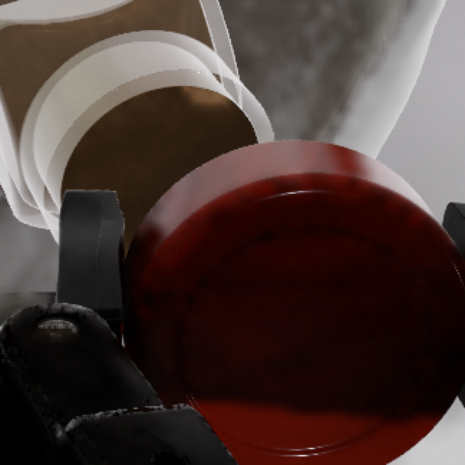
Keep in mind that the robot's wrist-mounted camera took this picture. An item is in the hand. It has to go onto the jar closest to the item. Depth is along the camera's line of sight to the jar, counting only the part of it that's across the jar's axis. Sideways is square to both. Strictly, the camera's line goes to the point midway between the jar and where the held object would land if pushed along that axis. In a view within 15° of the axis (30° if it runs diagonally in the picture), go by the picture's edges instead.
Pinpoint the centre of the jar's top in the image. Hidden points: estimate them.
(162,180)

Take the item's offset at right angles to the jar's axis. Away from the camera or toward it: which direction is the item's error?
Away from the camera.

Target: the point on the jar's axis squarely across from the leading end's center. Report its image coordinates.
(243,300)

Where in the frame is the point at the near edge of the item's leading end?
(199,162)

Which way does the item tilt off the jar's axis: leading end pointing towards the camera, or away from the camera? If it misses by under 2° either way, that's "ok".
Away

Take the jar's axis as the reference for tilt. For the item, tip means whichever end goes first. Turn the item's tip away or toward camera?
toward

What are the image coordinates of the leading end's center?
(283,294)

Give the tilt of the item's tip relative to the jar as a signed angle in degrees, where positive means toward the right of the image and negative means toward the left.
+6°

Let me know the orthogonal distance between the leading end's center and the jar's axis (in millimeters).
5.8
